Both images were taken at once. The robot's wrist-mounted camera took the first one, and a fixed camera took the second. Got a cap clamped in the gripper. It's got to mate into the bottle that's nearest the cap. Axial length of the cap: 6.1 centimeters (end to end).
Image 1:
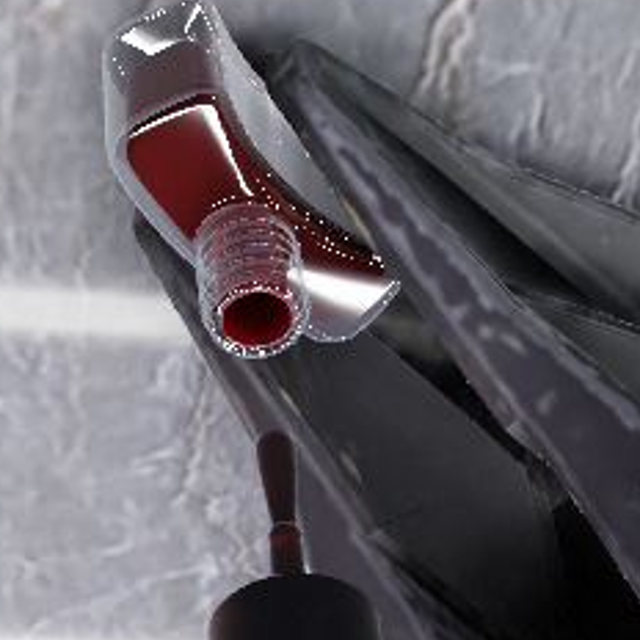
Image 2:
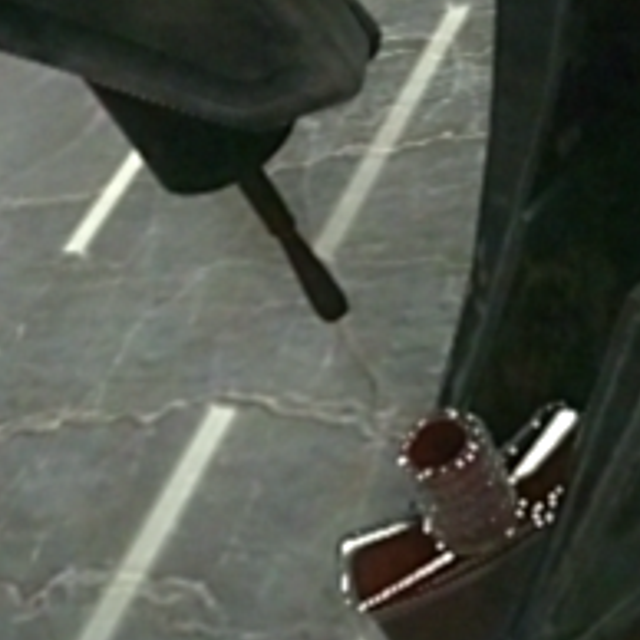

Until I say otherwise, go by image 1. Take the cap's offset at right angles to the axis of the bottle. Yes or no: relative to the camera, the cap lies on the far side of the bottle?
No

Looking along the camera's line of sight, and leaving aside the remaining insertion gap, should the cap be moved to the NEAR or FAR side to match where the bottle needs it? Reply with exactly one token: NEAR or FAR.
FAR
